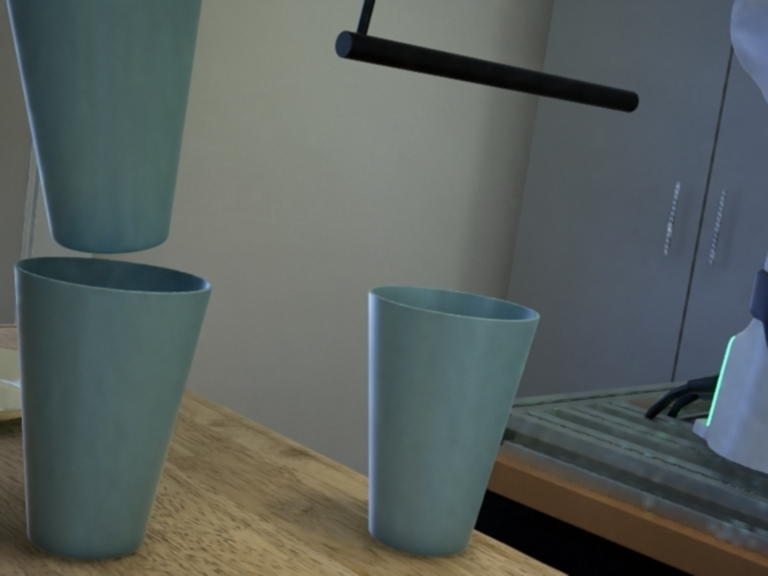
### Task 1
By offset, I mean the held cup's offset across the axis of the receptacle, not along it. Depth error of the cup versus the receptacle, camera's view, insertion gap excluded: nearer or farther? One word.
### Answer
farther

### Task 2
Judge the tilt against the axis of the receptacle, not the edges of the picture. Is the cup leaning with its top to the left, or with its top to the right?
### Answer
Top to the left

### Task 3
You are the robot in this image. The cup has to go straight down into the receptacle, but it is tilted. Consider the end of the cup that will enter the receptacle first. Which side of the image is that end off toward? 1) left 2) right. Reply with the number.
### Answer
2

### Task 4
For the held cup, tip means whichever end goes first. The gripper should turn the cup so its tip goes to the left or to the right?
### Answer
So the tip goes to the left.

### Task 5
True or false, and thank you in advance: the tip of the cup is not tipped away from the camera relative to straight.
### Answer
False

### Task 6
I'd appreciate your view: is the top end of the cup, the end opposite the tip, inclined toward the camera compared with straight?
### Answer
Yes

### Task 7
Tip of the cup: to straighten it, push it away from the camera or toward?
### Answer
Toward

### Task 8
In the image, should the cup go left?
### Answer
No

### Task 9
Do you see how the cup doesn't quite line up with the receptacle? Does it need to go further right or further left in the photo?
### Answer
It needs to go further right.
